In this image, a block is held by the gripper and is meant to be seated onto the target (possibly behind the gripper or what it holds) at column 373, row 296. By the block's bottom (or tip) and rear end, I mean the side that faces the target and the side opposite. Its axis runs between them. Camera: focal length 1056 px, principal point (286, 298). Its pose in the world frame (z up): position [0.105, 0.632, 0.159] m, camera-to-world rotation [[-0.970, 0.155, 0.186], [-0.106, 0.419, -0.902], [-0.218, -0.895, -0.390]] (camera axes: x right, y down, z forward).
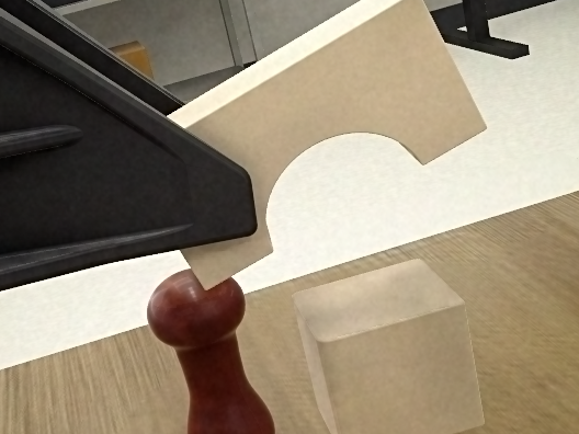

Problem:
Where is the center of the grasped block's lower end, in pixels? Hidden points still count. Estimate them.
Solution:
(335, 194)
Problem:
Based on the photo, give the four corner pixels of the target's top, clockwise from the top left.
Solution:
(289, 293), (421, 255), (465, 301), (317, 343)
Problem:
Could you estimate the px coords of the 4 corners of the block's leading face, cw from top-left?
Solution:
(204, 250), (452, 105), (488, 128), (205, 291)
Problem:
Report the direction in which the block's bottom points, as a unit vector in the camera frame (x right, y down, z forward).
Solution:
[0.50, 0.81, 0.32]
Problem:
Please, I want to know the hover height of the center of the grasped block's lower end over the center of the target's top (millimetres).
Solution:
22.8
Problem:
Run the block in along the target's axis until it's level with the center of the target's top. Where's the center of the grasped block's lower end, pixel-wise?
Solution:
(356, 294)
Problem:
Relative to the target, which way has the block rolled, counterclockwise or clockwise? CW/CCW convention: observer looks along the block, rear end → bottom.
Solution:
clockwise
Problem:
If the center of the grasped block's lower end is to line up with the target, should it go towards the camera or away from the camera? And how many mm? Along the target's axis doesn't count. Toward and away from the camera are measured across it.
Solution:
2.8 mm towards
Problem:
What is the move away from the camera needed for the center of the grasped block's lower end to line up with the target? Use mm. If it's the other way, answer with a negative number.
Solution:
-2.8
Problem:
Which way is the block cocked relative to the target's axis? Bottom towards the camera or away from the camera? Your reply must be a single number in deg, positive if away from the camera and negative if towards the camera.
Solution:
-2
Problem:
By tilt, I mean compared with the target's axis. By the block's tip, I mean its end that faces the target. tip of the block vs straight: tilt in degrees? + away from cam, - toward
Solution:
-2°
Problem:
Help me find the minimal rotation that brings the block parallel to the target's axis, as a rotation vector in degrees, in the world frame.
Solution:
[0, -17, 0]
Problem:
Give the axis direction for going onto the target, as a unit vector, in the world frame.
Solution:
[0.00, 0.00, -1.00]
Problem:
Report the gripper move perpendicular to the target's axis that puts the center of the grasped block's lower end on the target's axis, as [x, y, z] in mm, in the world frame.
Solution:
[-3.5, 2.4, 0.0]
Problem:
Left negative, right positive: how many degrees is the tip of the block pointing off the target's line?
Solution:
17°
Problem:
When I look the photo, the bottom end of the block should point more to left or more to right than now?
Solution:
left
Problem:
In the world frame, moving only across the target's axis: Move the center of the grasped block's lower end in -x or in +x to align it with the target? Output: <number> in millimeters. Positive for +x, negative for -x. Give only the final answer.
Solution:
-3.5
